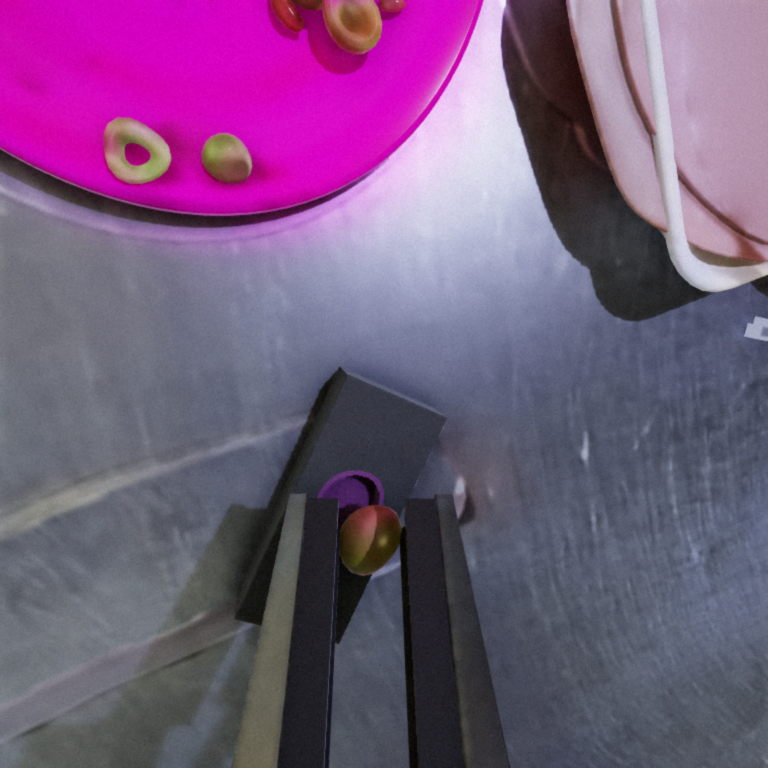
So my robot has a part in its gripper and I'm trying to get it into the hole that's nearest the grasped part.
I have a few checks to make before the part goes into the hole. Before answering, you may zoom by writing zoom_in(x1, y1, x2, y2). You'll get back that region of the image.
zoom_in(270, 440, 420, 590)
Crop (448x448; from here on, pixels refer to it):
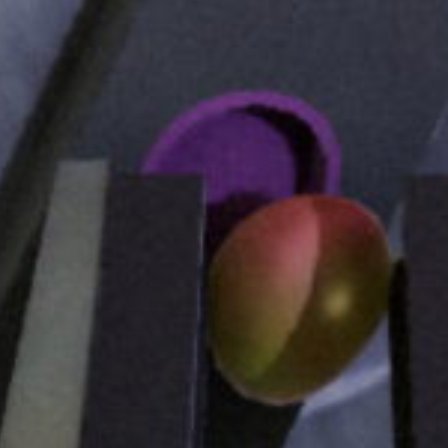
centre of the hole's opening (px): x=238, y=201
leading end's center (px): x=293, y=282
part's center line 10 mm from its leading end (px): x=315, y=346
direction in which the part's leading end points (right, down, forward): [-0.23, -0.24, 0.94]
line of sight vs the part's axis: 35°
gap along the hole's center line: 18.0 mm
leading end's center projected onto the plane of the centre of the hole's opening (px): x=259, y=197
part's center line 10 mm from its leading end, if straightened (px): x=316, y=340
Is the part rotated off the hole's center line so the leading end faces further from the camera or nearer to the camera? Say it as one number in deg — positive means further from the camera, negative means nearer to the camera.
-3
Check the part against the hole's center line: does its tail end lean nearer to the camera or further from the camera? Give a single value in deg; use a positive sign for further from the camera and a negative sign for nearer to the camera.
3
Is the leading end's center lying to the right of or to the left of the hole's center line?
right
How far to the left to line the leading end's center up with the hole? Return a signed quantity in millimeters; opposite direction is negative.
2.2
